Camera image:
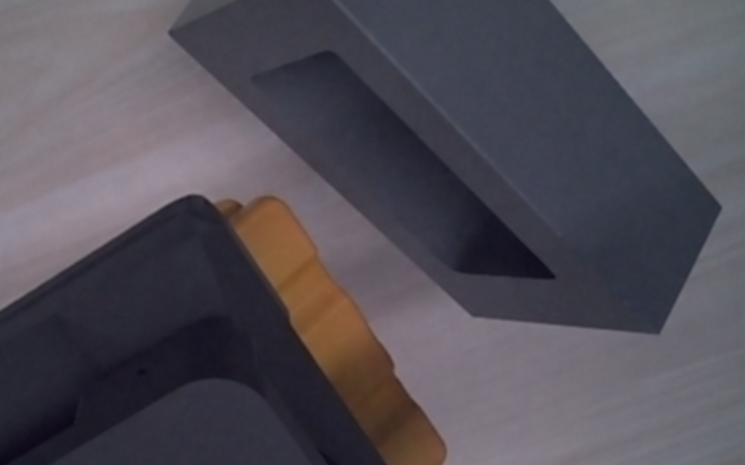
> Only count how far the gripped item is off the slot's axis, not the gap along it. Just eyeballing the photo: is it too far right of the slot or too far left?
It's too far right.
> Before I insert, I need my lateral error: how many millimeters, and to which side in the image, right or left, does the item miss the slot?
4 mm, right
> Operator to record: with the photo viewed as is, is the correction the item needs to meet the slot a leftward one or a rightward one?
Leftward
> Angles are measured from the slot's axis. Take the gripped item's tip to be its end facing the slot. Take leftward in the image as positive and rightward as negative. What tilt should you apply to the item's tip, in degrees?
15°
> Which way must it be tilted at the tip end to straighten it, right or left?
left
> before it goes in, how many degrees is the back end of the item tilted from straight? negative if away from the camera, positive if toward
+5°
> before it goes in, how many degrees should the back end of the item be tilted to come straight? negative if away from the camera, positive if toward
-5°
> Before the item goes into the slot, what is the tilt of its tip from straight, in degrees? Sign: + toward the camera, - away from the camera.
-5°
